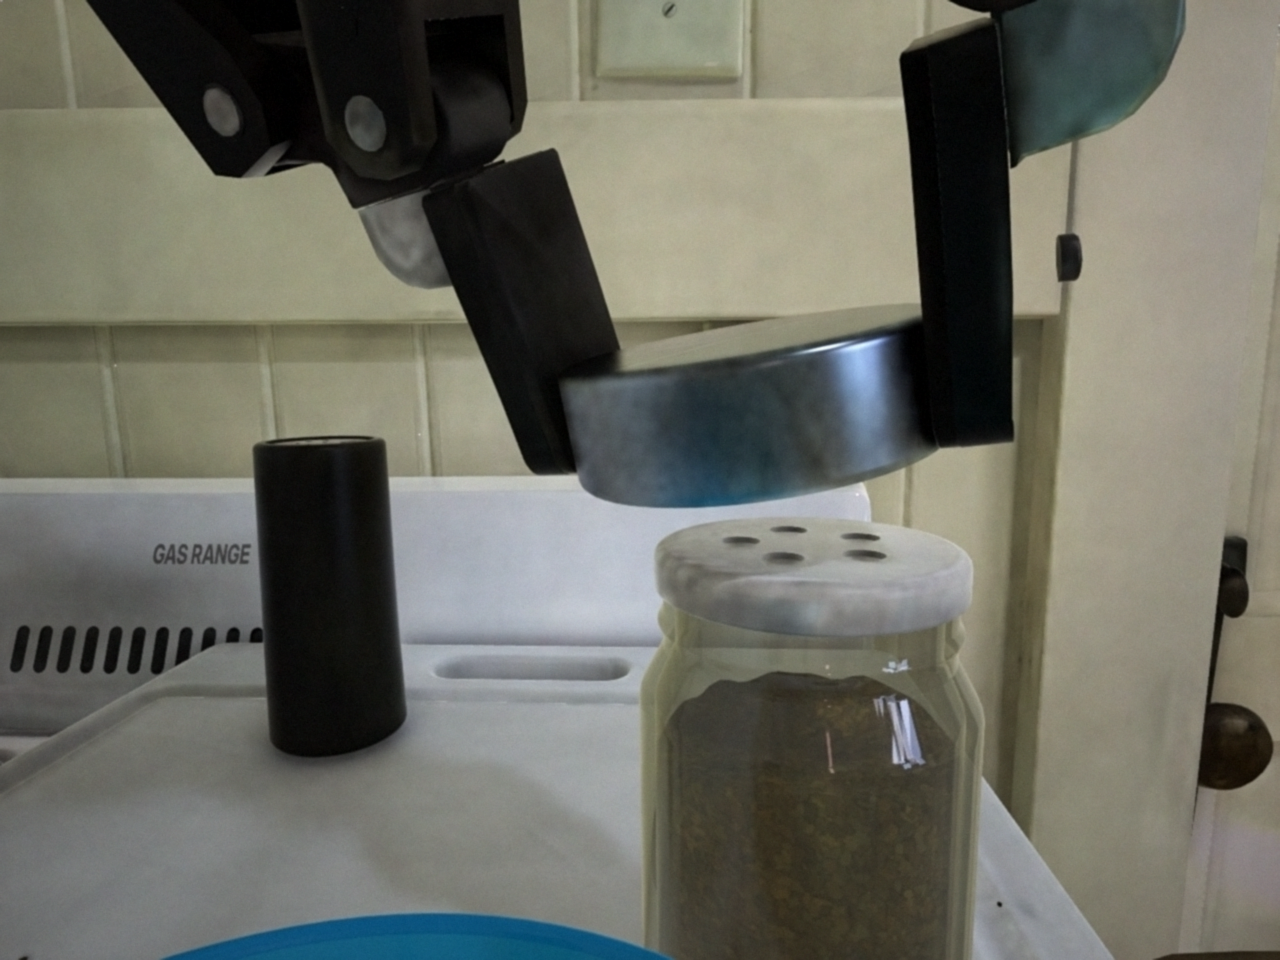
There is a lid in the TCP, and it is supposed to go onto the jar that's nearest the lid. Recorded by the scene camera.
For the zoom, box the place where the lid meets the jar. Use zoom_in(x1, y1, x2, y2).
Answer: zoom_in(310, 110, 990, 790)
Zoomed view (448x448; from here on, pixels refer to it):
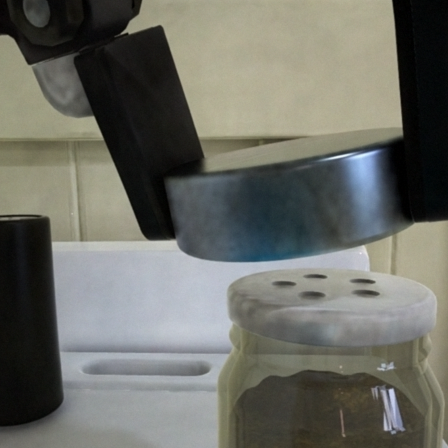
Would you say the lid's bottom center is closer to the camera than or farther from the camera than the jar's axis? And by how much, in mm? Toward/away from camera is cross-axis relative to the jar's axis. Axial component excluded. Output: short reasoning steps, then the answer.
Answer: Bottom at (295, 224), jar at (327, 285)
Gap along the axis ≈ 11.9 mm
Pushed straight on, it lands at (294, 286)
Its miss has a component of 2.2 px closer to the camera
Scale that way ≈ 1.17 px/mm
Offset = 2.2 / 1.17 = 1.9 mm
Final answer: 1.9 mm closer
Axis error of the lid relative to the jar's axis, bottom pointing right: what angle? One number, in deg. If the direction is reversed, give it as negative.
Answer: 8
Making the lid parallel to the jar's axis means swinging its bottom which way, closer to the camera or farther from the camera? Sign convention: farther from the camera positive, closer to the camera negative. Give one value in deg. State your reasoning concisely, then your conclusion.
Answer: If it were straight, the lid would be seen about 84° from end-on
It's seen about 77° from end-on
Its top leans 84 - 77 = 7° closer to the camera, so its bottom points farther from the camera
Final answer: -7
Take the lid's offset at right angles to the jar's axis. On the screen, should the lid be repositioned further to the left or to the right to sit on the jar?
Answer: It should be repositioned further to the right.
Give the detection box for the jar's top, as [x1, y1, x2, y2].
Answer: [226, 266, 435, 313]
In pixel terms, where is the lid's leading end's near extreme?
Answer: (293, 260)
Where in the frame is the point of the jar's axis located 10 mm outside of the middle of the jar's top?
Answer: (328, 233)
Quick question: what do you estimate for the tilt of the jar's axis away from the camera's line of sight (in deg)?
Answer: 77
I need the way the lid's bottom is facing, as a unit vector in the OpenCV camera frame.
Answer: [0.18, 0.95, 0.24]
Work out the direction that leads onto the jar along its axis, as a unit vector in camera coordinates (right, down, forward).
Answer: [0.01, 0.99, 0.14]
